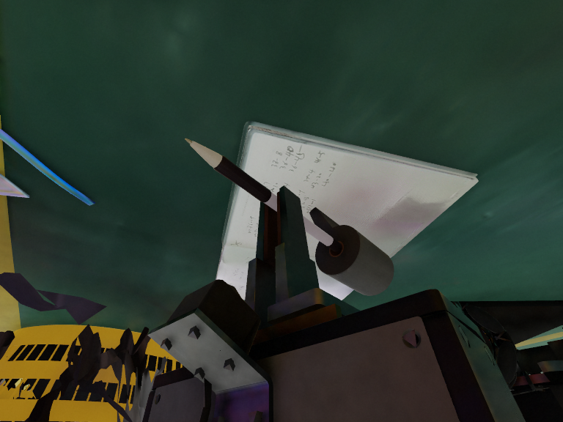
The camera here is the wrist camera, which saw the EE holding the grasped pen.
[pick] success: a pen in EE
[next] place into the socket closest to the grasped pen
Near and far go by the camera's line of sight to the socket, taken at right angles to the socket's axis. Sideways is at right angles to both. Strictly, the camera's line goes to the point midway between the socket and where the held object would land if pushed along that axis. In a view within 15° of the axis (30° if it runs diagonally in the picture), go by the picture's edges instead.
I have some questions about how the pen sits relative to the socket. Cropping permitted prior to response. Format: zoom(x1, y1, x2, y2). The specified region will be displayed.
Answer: zoom(280, 190, 380, 290)
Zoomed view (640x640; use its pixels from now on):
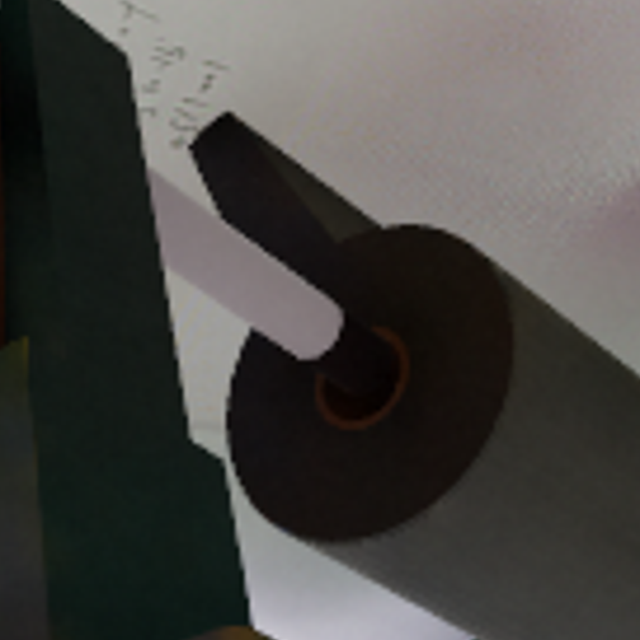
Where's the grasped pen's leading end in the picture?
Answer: (368, 367)
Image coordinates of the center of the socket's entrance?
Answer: (361, 377)
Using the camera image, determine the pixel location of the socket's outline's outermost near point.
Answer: (391, 397)
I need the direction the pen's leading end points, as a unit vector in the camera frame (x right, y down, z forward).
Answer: [0.67, 0.47, 0.58]
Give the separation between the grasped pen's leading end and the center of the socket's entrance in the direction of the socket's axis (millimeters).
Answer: 0
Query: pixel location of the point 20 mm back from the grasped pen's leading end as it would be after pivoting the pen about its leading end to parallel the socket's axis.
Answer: (270, 301)
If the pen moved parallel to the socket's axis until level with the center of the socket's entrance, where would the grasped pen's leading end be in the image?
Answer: (369, 368)
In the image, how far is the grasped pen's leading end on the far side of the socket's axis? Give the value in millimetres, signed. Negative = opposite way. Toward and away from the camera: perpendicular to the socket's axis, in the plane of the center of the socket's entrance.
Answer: 0
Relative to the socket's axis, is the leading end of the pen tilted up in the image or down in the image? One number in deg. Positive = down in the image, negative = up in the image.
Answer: 1
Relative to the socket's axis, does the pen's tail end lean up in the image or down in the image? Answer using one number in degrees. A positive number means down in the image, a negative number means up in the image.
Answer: -1
